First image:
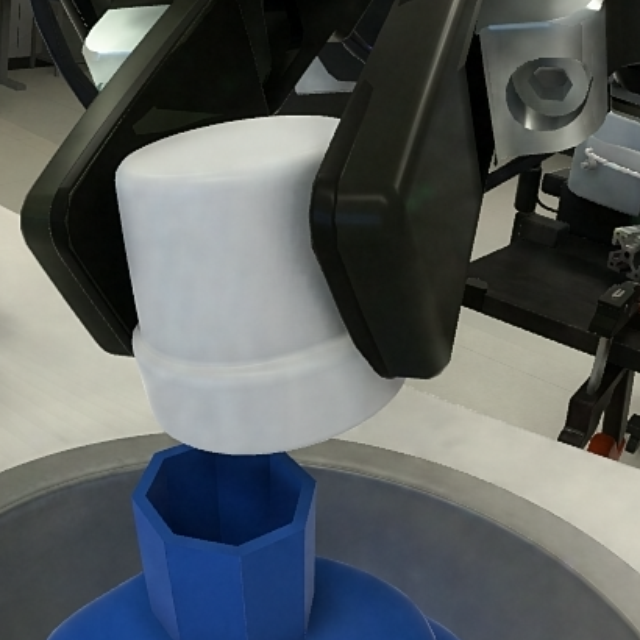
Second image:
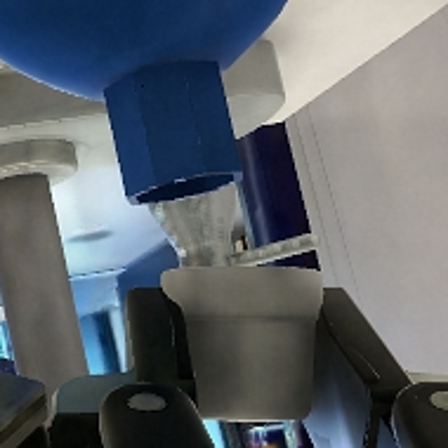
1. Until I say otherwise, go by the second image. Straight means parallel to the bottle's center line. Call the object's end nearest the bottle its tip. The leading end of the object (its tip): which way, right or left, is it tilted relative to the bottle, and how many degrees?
Right, 13°
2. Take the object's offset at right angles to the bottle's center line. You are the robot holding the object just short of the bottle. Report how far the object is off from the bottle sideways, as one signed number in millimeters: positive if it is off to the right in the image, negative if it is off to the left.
+6 mm
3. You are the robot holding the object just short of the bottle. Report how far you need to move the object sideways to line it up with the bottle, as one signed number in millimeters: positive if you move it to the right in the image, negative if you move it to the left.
-6 mm
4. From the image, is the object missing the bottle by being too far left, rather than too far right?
No
